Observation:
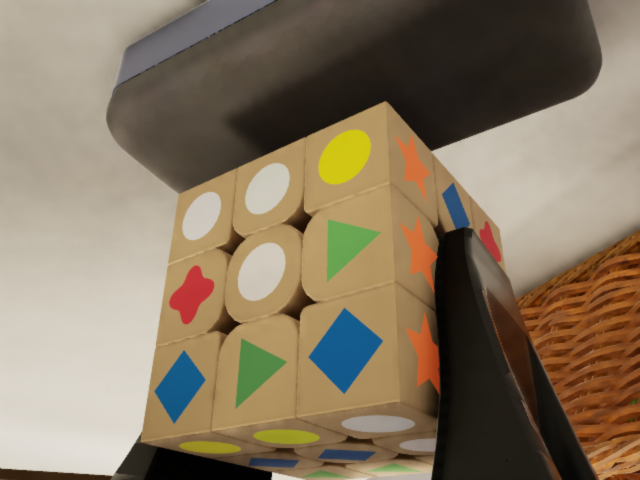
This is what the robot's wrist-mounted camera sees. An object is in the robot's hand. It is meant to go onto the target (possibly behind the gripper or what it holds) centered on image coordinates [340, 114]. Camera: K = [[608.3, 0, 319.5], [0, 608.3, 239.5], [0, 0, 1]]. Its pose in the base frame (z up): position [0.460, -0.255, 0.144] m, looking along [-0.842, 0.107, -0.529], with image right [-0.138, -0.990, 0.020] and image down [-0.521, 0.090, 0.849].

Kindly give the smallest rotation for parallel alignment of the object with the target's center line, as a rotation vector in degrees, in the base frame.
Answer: [3, 2, 0]
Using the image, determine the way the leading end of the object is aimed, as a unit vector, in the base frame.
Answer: [0.03, -0.05, -1.00]
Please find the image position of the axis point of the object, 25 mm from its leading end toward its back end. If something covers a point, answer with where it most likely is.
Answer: [344, 307]
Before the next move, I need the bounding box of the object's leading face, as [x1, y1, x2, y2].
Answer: [177, 98, 500, 281]
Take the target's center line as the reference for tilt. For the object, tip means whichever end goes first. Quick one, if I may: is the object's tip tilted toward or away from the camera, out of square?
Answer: Toward
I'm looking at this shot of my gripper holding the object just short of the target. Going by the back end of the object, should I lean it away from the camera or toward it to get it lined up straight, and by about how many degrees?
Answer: Toward the camera, 2°
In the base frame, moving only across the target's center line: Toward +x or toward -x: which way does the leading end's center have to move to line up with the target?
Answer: +x
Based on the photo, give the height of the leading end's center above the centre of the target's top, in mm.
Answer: 18.9
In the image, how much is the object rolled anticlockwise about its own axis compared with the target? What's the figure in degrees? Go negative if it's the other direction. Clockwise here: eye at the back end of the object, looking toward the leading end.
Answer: 5
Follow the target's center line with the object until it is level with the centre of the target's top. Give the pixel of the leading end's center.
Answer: [341, 150]
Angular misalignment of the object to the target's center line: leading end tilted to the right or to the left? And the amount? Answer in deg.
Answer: 3 degrees right
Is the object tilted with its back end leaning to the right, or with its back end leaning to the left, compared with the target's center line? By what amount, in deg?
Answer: 3 degrees left
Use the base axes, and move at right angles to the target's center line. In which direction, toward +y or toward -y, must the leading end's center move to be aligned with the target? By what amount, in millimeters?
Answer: 1.2 mm -y
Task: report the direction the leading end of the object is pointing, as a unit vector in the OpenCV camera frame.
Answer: [0.02, -0.87, 0.49]
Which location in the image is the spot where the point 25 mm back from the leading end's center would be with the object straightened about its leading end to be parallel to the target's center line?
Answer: [349, 305]
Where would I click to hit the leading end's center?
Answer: [344, 211]
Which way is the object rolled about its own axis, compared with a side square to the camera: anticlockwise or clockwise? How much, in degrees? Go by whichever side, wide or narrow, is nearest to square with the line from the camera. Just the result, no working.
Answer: 34 degrees anticlockwise
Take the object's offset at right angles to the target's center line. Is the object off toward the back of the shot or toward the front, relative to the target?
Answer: Toward the back
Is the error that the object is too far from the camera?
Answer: Yes
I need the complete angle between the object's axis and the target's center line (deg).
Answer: 3
